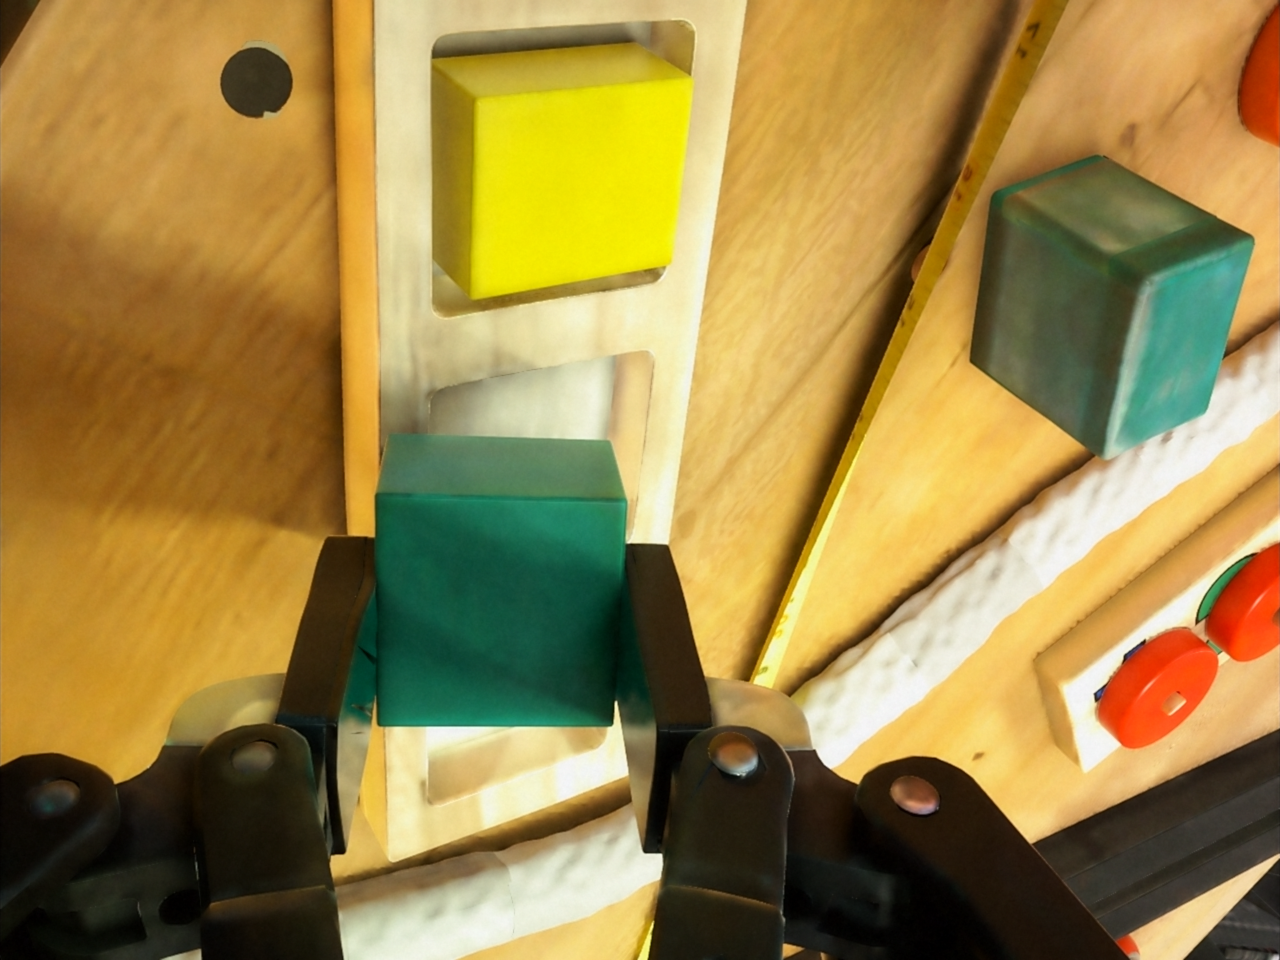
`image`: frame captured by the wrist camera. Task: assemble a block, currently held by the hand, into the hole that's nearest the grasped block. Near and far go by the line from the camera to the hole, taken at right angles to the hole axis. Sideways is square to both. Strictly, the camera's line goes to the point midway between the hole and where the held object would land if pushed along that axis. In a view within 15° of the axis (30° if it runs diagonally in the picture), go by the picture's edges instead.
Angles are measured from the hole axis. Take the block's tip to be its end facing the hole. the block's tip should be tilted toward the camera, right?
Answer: yes
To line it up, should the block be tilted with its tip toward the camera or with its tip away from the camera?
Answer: Tilt it 26° with its tip toward the camera.
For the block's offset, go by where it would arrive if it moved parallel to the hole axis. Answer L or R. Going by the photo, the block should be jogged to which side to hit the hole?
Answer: R
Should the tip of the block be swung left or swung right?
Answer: It should be swung left.
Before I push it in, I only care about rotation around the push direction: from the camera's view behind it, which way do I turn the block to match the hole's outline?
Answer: Counterclockwise
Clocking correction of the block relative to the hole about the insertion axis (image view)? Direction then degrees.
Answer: CCW 2 deg
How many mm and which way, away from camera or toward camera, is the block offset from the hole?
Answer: 6.7 mm toward the camera.
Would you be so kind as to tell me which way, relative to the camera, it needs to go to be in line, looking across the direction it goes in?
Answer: Away from the camera
